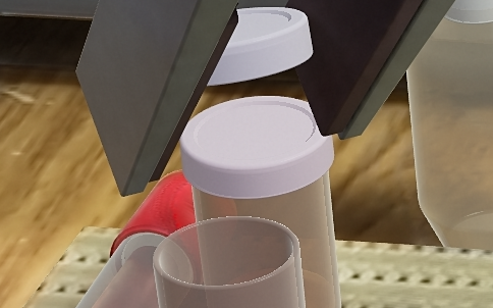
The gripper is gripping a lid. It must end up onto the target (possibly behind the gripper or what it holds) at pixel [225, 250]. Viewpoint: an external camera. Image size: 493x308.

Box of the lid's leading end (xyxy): [148, 43, 313, 87]
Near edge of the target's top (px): [229, 287]

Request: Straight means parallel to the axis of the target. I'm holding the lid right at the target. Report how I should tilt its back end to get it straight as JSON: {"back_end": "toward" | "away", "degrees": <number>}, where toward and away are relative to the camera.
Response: {"back_end": "toward", "degrees": 13}

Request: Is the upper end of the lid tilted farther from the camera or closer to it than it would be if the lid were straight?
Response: farther

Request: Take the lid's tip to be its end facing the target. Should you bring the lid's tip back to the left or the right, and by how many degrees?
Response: The left, 2°

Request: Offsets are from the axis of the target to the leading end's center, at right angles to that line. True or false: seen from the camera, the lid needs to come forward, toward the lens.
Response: True

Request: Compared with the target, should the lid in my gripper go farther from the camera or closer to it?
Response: It should go closer to the camera.

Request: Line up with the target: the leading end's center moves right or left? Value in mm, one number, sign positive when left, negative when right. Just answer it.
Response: 3.8

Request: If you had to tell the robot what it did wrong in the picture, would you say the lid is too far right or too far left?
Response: I'd say it's too far right.
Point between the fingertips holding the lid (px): [220, 100]
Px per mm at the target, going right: 6.9
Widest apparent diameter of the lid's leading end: 167 px
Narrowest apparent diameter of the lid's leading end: 36 px
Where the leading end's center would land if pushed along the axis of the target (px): [250, 236]
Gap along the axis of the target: 27.7 mm
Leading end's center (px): [230, 65]
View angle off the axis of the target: 61°
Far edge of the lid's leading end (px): [229, 47]
